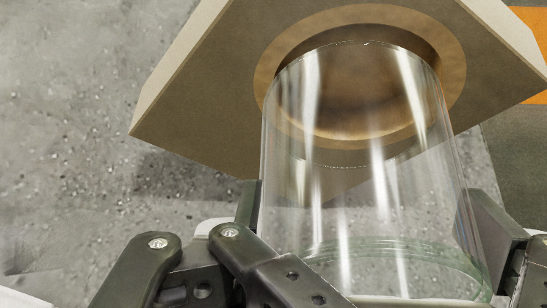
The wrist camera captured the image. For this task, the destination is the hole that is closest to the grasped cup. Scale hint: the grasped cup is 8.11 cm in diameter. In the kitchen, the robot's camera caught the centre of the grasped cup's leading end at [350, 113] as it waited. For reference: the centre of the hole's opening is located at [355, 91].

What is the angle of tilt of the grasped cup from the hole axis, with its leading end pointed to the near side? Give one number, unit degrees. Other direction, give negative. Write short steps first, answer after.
Leading end at [350, 113]
50 mm back along its center line: [358, 203]
If it were straight, that would be at [355, 210]
The difference has a component of 6.1 px to the near side
At about 1.15 px/mm, that's 6.1 / 1.15 = 5.3 mm
Its back end leans asin(5.3 / 50) = 6° that way, so its leading end points to the far side
=> -6

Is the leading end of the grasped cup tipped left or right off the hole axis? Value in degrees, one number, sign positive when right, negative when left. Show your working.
Leading end at [350, 113]
50 mm back along its center line: [358, 203]
If it were straight, that would be at [355, 210]
The difference has a component of 3.6 px right
At about 2.59 px/mm, that's 3.6 / 2.59 = 1.4 mm
Its back end leans asin(1.4 / 50) = 2° that way, so its leading end points left
=> -2

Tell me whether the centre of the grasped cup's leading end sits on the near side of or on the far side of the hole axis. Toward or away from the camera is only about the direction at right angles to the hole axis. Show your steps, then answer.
Leading end at [350, 113], hole at [355, 91]
Gap along the axis ≈ 18.1 mm
Pushed straight in, it lands at [348, 84]
Its miss has a component of 7.7 px to the near side
Scale that way ≈ 1.39 px/mm
Offset = 7.7 / 1.39 = 5.5 mm
=> near side

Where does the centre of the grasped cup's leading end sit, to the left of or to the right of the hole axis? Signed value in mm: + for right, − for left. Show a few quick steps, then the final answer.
Leading end at [350, 113], hole at [355, 91]
Gap along the axis ≈ 18.1 mm
Pushed straight in, it lands at [348, 84]
Its miss has a component of 7.0 px left
Scale that way ≈ 2.07 px/mm
Offset = 7.0 / 2.07 = 3.4 mm
=> -3.4
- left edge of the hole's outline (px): [274, 99]
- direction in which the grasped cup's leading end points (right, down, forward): [0.05, -0.77, 0.63]
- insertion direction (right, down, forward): [0.06, -0.84, 0.55]
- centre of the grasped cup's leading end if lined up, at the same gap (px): [357, 120]
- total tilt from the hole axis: 6°
